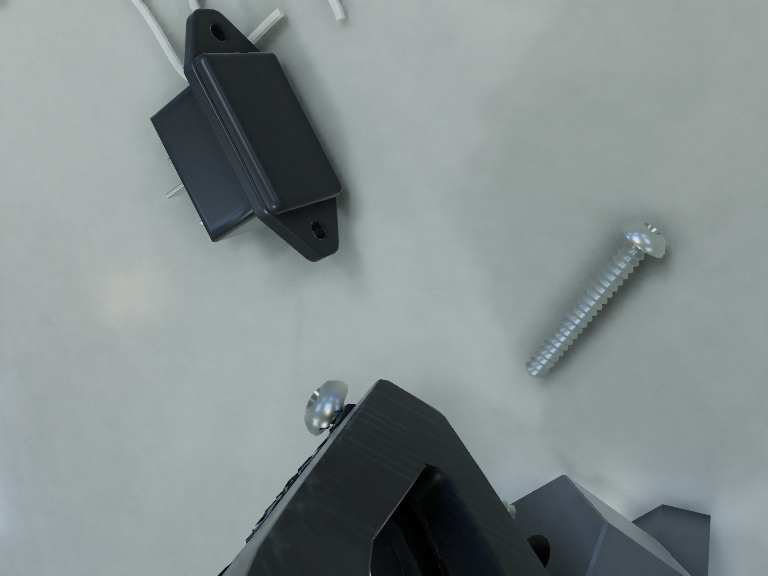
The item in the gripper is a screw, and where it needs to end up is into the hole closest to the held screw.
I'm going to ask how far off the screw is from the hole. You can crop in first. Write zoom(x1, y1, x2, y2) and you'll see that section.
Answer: zoom(480, 396, 660, 576)
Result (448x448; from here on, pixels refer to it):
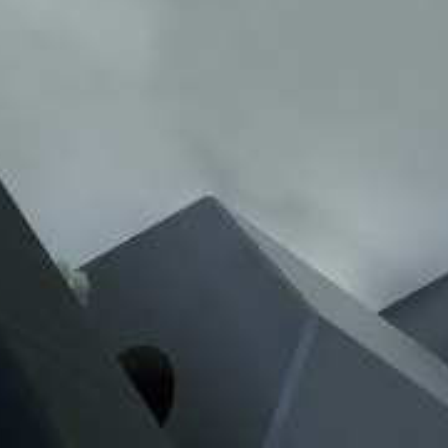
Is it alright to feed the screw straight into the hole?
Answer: Not yet. Tilt the screw's back end 5° toward the viewer, pivoting on its leading end. Move the screw 2.8 mm toward the bottom of the picture and 3.5 mm away from the viewer. Then guide it straight in.
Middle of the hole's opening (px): [126, 404]
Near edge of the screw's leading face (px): [94, 323]
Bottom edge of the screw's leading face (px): [59, 346]
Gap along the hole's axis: 8.6 mm
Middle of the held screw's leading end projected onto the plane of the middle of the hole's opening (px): [184, 384]
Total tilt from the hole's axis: 6°
